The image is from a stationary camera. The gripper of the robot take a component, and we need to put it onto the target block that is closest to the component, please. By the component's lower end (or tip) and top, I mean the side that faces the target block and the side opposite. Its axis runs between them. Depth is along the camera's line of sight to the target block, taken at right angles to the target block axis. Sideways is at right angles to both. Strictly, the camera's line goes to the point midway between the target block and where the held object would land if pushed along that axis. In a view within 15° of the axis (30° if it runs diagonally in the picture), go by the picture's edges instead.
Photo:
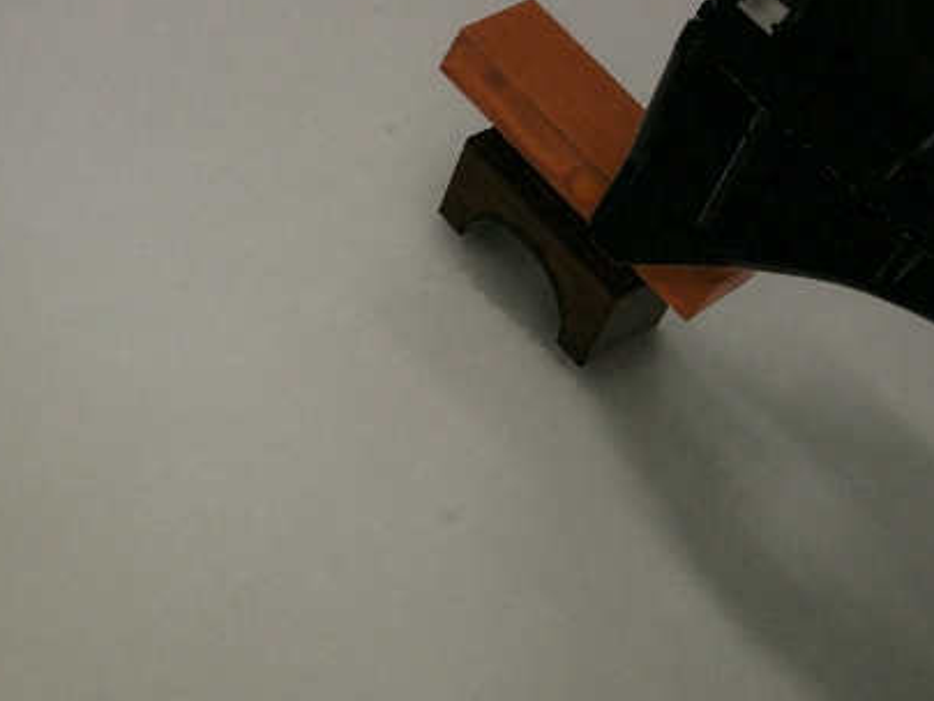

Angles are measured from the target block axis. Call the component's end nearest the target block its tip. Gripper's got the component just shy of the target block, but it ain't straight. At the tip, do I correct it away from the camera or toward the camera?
Away
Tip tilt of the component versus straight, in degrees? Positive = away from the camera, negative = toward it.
-4.8°
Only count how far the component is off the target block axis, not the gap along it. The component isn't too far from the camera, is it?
No, it isn't.
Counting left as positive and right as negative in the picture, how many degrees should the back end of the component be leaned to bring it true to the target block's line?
7.6°
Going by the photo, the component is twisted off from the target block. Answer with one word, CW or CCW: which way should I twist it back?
CW
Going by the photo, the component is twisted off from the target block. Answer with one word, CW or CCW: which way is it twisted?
CCW
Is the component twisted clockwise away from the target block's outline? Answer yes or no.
No
